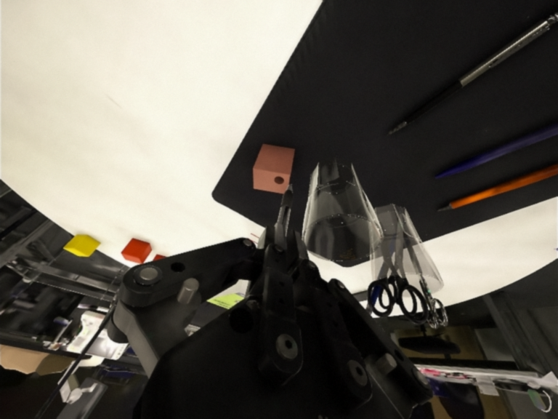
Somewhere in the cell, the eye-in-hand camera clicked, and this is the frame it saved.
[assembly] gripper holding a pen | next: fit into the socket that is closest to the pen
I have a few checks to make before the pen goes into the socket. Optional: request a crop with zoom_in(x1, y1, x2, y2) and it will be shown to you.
zoom_in(240, 130, 340, 230)
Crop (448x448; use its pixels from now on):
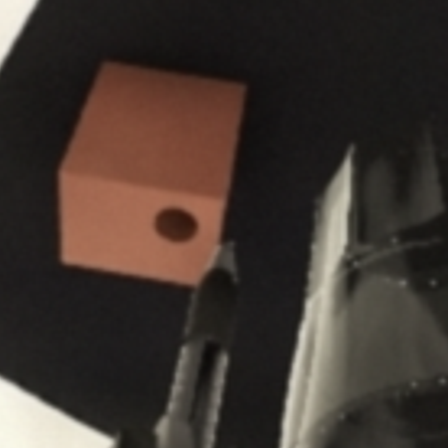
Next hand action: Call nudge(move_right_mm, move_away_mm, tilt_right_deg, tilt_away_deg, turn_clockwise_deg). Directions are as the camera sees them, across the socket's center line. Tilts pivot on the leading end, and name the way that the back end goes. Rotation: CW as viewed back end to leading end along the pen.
nudge(-13.9, 10.3, 1, 5, 0)
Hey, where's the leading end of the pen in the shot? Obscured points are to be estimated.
(226, 247)
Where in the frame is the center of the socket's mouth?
(175, 225)
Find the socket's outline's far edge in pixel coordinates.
(173, 242)
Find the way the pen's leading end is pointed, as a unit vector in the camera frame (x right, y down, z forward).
[0.16, -0.68, 0.72]
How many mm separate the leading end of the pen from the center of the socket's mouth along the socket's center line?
15.9 mm
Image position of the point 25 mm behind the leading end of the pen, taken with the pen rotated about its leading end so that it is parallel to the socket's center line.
(213, 319)
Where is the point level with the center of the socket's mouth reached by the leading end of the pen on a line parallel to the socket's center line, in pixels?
(233, 206)
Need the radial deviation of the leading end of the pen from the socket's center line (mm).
17.3
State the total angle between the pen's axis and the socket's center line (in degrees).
6
